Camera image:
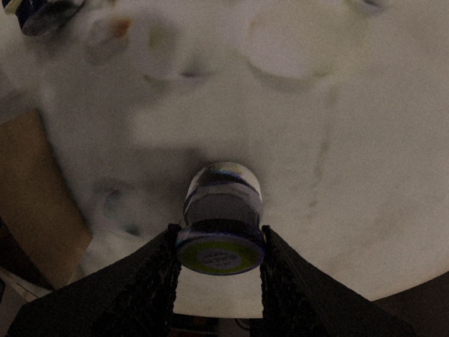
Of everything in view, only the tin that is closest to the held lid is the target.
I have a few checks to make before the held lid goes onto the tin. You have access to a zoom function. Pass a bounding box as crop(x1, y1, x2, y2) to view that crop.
crop(180, 160, 340, 320)
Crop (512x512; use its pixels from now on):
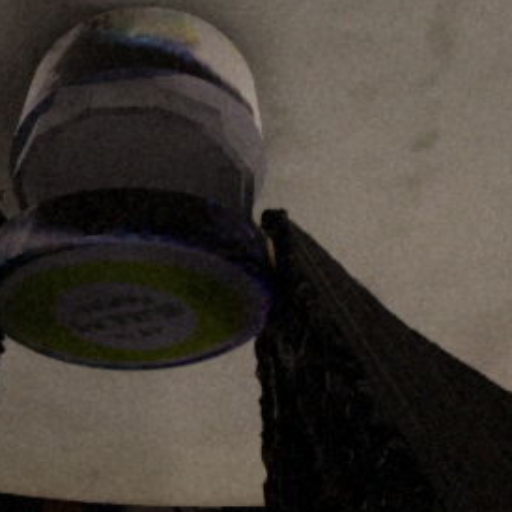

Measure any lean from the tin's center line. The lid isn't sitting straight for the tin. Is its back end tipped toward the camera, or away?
Away

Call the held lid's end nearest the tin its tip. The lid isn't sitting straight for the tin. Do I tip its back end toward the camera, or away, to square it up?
Toward

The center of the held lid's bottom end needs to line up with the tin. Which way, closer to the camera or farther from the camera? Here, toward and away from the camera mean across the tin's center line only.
closer

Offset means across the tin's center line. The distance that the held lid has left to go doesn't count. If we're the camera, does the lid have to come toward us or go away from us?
toward us

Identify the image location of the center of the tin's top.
(133, 203)

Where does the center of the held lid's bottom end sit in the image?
(128, 274)

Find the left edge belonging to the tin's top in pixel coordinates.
(12, 192)

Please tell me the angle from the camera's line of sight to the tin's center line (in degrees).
45°

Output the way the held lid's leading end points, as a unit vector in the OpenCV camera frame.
[0.02, -0.62, 0.79]

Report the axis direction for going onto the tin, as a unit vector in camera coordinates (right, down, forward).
[0.04, -0.49, 0.87]

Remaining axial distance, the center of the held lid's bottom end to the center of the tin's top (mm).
9 mm

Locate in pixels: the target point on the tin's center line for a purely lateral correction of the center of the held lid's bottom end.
(130, 247)

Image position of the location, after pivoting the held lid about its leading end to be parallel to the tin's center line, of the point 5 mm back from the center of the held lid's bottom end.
(126, 302)

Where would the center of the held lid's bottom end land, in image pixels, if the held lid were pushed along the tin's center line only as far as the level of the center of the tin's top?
(132, 230)
